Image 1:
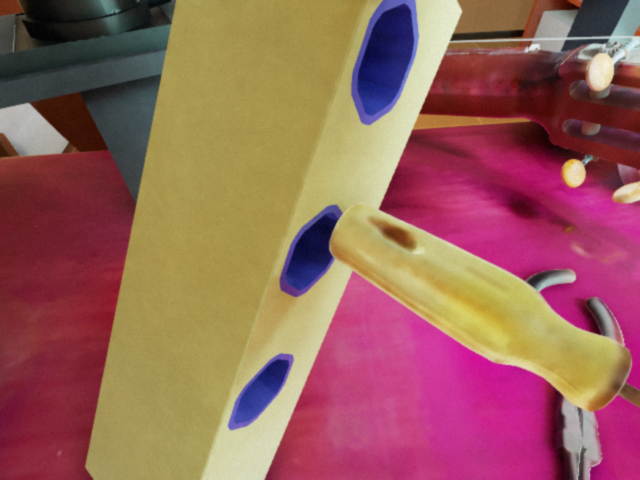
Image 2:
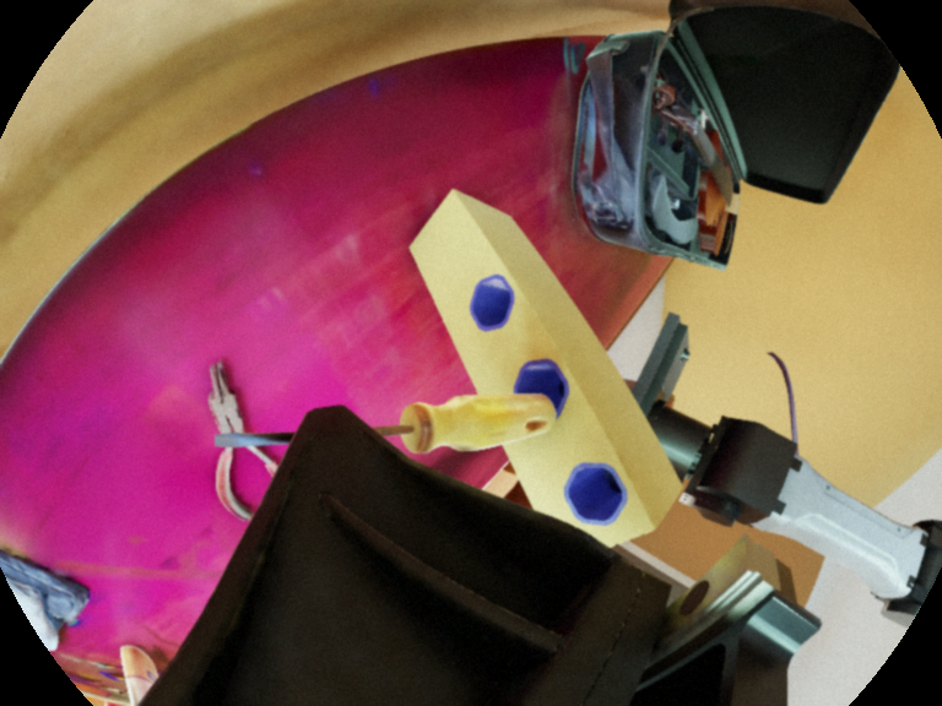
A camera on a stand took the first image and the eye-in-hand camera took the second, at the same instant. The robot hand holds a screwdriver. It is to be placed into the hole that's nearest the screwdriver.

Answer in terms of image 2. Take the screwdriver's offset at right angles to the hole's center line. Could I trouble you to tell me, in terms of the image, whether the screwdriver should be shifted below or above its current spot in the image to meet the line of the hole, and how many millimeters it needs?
Above, 9.9 mm
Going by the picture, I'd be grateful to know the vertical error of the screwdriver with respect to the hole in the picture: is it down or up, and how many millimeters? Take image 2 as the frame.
Down, 9.9 mm
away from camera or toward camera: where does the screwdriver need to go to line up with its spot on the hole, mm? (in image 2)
away from camera, 2.1 mm
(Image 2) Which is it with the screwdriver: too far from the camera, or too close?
Too close to the camera, 2.1 mm.
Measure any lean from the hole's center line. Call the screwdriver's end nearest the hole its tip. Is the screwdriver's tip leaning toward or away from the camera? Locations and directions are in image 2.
It's leaning toward the camera.
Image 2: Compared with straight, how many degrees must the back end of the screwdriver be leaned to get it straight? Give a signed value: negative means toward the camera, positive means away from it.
-2°
